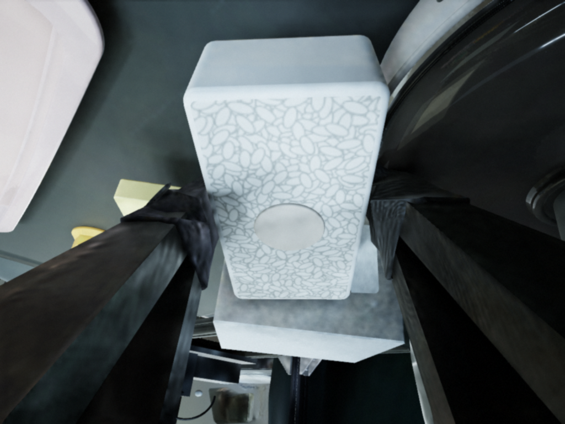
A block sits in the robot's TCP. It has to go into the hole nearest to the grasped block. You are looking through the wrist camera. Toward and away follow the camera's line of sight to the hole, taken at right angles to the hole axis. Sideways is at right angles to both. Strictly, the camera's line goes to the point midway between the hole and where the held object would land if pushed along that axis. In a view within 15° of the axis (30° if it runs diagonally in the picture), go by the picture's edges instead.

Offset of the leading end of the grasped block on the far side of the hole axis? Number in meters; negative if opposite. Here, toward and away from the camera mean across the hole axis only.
-0.0164
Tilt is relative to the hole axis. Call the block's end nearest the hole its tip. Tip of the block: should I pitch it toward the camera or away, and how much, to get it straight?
Away, 9°
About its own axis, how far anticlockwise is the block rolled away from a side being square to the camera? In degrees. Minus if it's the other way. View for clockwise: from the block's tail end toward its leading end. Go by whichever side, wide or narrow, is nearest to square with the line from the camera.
-2
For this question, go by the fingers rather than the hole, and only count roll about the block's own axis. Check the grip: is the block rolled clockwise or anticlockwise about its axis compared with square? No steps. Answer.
Clockwise
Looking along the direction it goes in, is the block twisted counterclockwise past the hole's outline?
Yes.
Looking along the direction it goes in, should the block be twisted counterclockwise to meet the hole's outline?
No.
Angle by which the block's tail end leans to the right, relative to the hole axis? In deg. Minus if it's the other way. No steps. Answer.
-14
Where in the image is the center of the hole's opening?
(324, 252)
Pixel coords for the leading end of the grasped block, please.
(292, 270)
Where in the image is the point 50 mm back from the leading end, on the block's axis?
(287, 149)
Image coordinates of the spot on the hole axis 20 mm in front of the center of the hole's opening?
(337, 229)
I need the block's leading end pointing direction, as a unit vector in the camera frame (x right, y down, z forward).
[0.05, 0.68, 0.73]
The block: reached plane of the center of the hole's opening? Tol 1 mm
No
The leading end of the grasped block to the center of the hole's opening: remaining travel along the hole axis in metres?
0.0110 m
